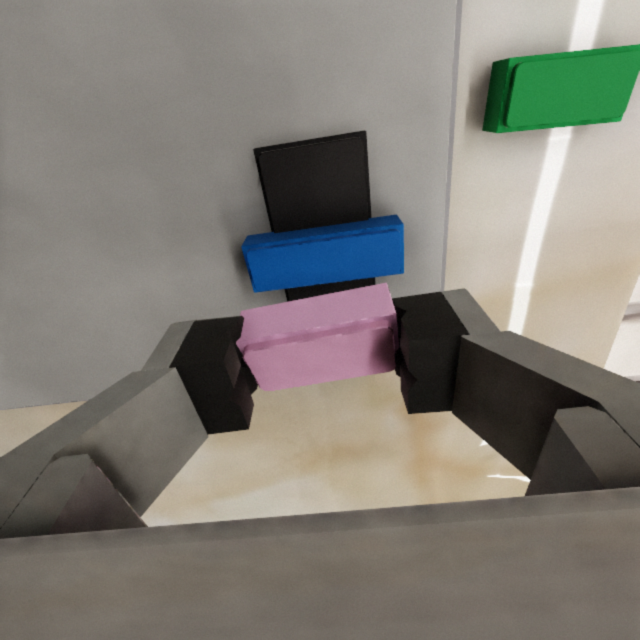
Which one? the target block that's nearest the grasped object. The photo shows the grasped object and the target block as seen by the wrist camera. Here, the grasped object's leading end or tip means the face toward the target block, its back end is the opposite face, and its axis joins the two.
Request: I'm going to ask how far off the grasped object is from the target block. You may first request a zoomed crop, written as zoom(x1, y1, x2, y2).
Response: zoom(160, 100, 500, 440)
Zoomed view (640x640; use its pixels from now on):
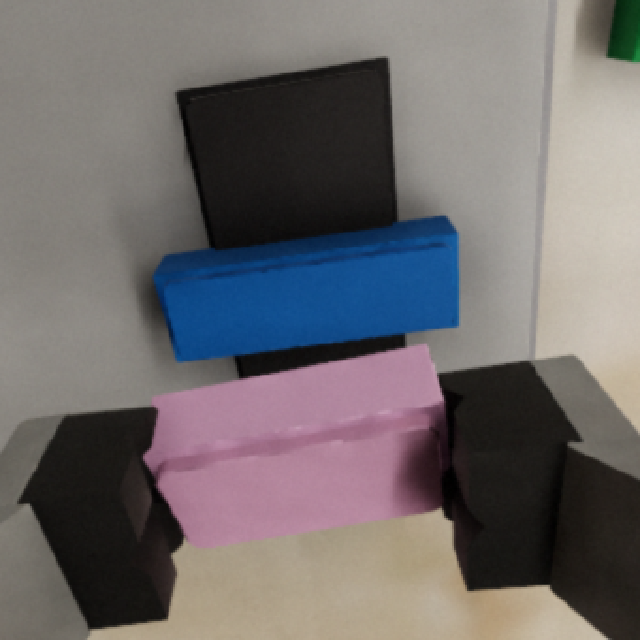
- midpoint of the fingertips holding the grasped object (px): (301, 431)
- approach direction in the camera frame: [-0.01, -0.54, 0.84]
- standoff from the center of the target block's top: 30 mm
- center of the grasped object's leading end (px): (300, 420)
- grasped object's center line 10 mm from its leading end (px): (303, 483)
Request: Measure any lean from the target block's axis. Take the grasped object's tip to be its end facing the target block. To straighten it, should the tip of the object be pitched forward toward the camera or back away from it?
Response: The tip should be pitched back away from the camera.
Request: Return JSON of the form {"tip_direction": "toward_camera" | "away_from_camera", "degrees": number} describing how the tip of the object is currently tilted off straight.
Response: {"tip_direction": "toward_camera", "degrees": 10}
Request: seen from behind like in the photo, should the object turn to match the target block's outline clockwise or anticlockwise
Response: clockwise
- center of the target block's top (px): (310, 306)
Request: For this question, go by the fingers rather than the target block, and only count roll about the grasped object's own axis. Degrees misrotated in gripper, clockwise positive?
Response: -5°
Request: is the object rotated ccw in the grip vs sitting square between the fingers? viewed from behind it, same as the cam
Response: yes
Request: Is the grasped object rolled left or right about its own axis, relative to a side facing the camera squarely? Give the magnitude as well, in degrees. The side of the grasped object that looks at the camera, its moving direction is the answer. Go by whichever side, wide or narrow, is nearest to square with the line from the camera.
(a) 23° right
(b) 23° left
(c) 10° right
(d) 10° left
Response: d
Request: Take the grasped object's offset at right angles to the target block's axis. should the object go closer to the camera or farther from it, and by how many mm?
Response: closer to the camera, 2 mm
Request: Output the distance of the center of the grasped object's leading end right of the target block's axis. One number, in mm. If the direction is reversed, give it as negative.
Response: -2
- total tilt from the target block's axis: 10°
